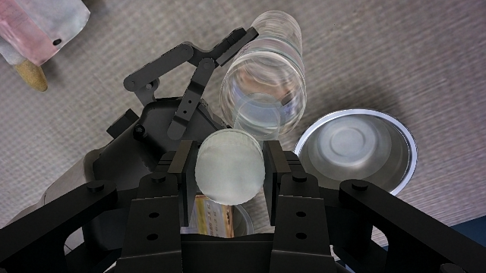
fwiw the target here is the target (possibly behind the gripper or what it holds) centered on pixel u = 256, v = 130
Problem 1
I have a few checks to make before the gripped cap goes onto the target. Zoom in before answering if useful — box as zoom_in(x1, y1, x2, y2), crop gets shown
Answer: zoom_in(170, 80, 330, 240)
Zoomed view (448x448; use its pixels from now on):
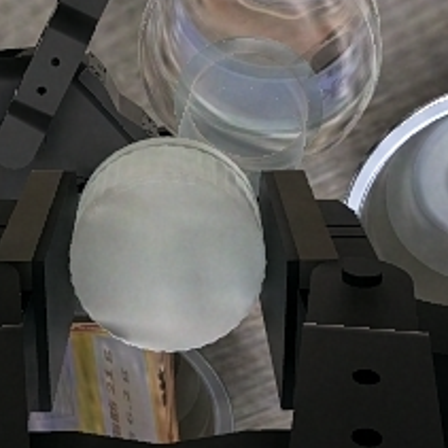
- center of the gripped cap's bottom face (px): [168, 225]
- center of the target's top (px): [240, 143]
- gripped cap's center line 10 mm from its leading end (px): [167, 250]
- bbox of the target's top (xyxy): [177, 86, 304, 197]
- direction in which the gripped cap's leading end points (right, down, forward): [-0.01, -0.33, 0.94]
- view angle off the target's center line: 29°
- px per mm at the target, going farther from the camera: 4.5

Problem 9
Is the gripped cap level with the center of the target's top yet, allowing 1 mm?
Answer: no
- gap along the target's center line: 34 mm
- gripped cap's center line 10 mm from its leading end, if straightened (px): [158, 260]
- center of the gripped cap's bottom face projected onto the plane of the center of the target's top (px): [195, 130]

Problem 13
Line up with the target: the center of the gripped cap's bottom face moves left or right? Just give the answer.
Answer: right

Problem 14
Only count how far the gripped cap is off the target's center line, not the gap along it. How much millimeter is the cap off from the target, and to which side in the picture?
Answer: 9 mm to the left

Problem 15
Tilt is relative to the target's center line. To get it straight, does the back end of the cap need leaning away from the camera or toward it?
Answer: Away from the camera

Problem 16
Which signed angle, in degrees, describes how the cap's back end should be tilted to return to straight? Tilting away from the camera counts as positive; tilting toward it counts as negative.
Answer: +12°

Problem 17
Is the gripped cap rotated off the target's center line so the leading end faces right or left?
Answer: left

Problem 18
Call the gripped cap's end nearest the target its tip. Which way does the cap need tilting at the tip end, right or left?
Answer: Right
